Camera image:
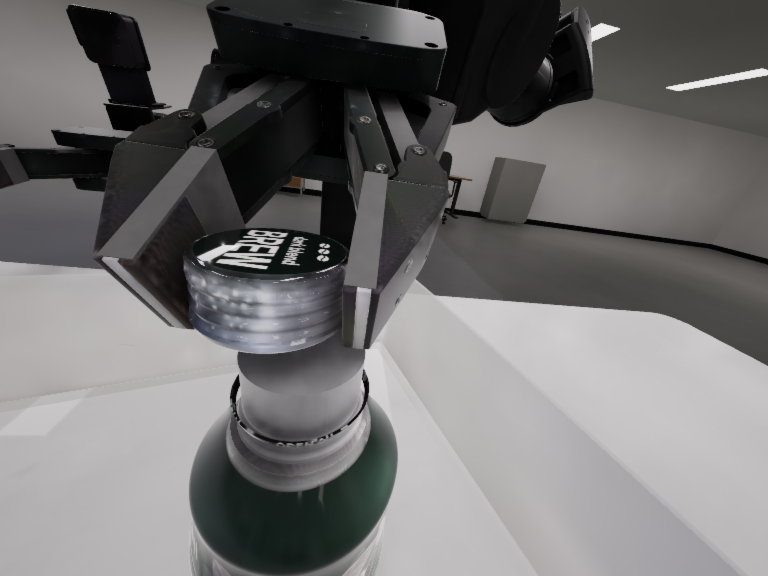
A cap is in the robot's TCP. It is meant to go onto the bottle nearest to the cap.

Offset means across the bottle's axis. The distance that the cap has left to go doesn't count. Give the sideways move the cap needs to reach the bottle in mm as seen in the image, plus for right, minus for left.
+7.2 mm
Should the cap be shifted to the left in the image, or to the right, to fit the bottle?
It should be shifted to the right.
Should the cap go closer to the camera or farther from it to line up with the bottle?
Closer
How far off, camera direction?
3.8 mm too far from the camera.
